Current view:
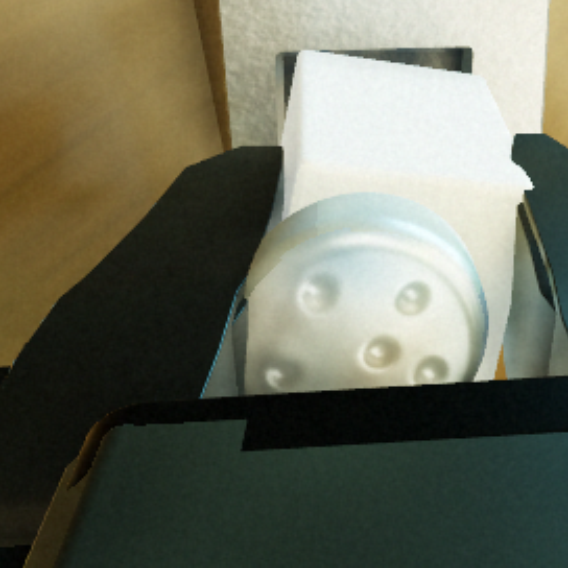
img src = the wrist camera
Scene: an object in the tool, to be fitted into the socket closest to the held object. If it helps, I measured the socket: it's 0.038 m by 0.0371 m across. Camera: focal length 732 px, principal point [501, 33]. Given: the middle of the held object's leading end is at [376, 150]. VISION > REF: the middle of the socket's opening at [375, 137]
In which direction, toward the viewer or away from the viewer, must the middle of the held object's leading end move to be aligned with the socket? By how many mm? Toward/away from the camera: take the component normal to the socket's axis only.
0 mm
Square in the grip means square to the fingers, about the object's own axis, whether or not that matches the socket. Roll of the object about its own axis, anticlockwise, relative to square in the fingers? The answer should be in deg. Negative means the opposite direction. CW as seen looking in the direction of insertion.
-9
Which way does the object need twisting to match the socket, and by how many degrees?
Counterclockwise, 11°
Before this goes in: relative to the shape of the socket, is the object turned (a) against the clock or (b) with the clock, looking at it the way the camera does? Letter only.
b
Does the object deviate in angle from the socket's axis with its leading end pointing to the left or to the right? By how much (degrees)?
left, 1°
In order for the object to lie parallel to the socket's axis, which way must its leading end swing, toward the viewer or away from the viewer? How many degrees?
toward, 9°
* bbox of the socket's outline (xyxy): [269, 46, 472, 226]
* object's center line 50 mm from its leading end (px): [389, 277]
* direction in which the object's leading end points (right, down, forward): [-0.20, -0.15, 0.97]
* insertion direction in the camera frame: [-0.18, -0.31, 0.93]
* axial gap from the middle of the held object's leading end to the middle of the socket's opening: 6 mm
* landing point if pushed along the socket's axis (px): [376, 137]
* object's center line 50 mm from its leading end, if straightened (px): [386, 335]
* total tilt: 9°
